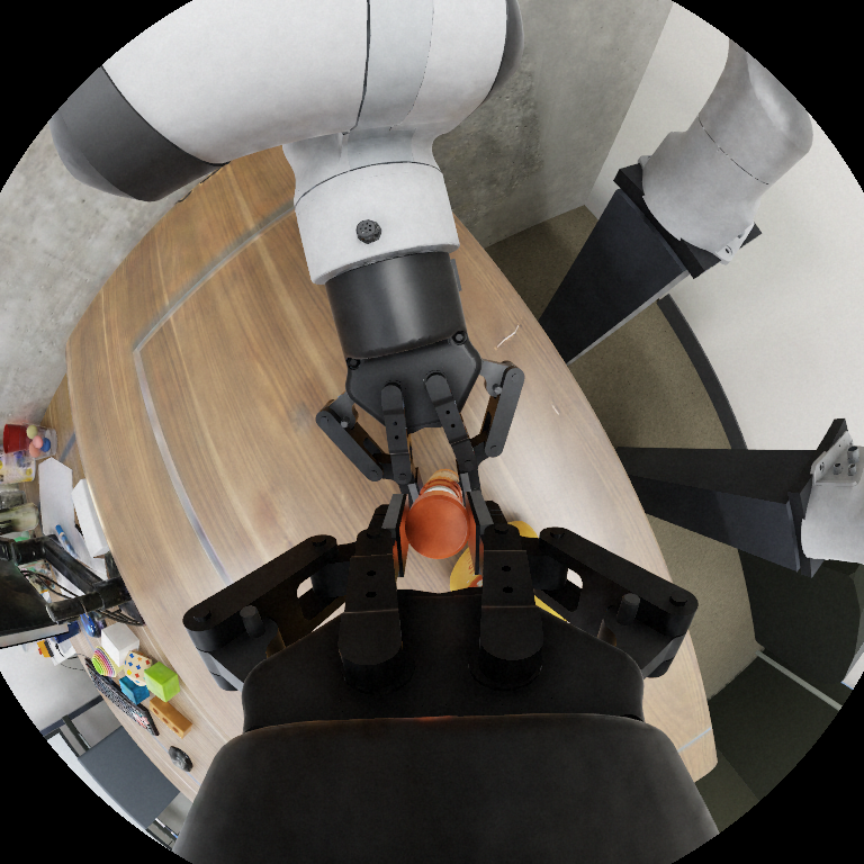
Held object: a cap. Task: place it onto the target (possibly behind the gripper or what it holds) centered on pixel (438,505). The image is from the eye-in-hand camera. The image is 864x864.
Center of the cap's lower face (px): (437, 518)
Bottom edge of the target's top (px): (438, 524)
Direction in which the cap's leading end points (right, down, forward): [0.01, 0.09, 1.00]
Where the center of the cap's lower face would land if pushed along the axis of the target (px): (441, 505)
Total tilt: 6 degrees
